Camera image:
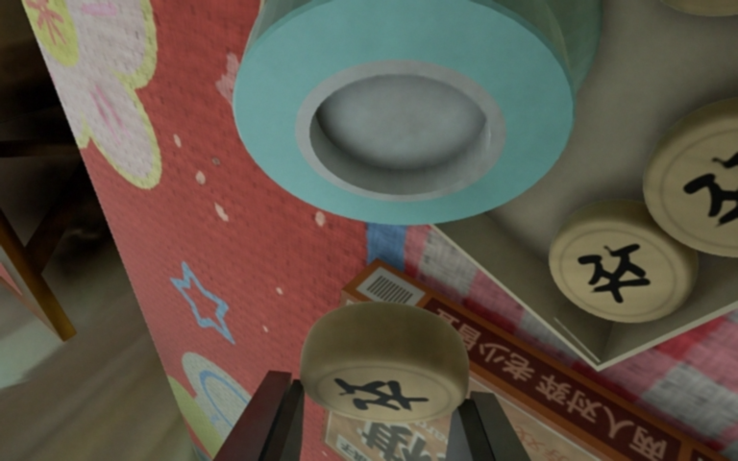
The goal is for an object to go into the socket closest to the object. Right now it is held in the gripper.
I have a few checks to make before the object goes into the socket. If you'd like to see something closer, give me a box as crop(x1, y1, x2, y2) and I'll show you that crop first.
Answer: crop(190, 0, 650, 460)
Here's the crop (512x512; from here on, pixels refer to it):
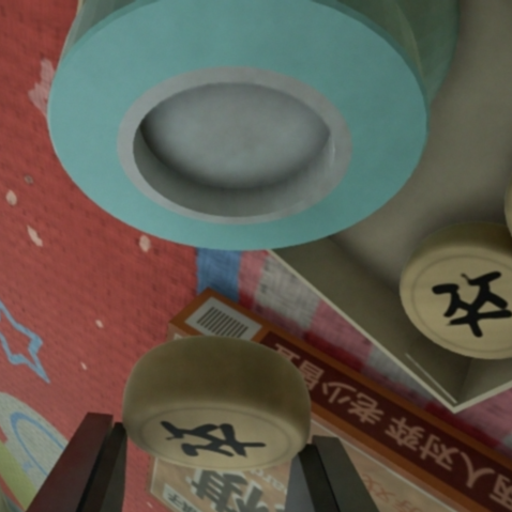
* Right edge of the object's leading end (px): [302, 381]
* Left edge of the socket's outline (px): [133, 157]
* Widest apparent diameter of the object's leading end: 167 px
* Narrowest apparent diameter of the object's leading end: 82 px
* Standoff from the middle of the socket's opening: 27.7 mm
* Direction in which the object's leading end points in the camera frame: [0.09, -0.74, 0.67]
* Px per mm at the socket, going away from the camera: 4.3
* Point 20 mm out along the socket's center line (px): [225, 277]
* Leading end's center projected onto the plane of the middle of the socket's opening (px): [226, 231]
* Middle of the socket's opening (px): [231, 161]
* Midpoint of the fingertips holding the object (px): [207, 471]
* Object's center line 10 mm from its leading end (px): [214, 435]
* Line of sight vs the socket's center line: 49.6 degrees

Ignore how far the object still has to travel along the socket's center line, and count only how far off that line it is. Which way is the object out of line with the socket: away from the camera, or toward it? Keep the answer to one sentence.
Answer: It is out of line away from the camera.

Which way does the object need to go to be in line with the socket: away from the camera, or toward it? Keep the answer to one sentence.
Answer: It needs to go toward the camera.
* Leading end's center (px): [218, 375]

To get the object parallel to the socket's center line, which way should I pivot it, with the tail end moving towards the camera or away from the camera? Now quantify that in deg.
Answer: 12.9 degrees away

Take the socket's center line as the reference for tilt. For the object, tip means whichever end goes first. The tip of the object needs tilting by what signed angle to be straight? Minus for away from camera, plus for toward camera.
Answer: +12.9°
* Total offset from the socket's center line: 20.4 mm
